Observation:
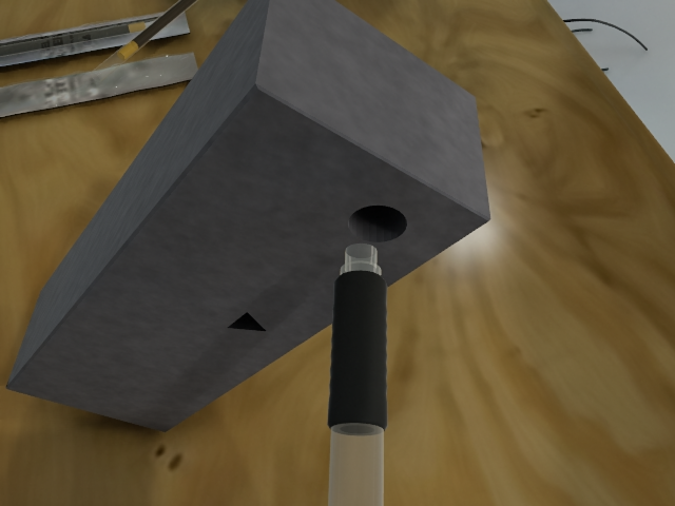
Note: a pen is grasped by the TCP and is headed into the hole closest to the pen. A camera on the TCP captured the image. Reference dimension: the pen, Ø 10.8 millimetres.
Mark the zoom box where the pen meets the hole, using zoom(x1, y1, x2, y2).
zoom(220, 160, 520, 460)
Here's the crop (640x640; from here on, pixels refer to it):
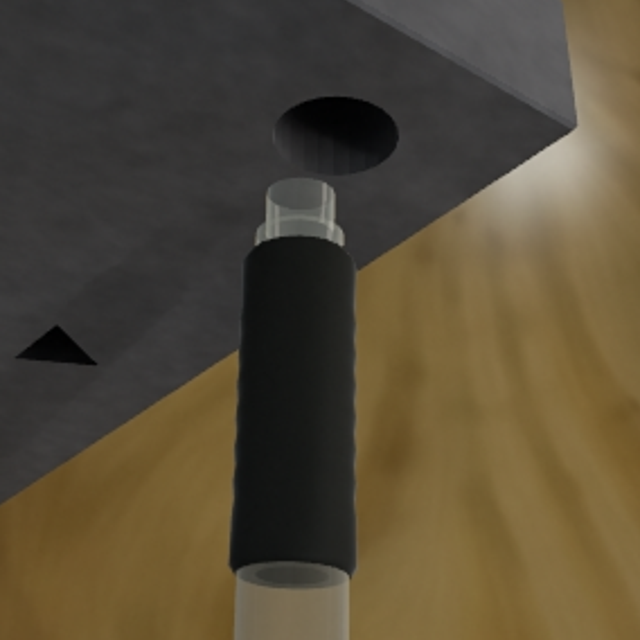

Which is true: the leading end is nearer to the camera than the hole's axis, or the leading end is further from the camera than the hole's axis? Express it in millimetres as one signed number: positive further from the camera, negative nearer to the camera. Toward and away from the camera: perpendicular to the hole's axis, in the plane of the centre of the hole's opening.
-1

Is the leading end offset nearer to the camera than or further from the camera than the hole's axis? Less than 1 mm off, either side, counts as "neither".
neither

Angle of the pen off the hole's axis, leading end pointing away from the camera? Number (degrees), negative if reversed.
-8

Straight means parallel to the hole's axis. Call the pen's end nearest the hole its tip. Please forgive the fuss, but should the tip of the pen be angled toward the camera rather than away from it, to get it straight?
No

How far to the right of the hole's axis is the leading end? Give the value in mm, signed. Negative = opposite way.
-3

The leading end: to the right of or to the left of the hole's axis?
Left
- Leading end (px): [300, 194]
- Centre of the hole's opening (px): [335, 137]
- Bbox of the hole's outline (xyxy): [272, 96, 398, 175]
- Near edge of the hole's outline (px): [336, 96]
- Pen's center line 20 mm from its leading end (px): [296, 387]
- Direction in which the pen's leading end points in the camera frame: [0.04, -0.88, 0.47]
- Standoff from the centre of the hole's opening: 8 mm
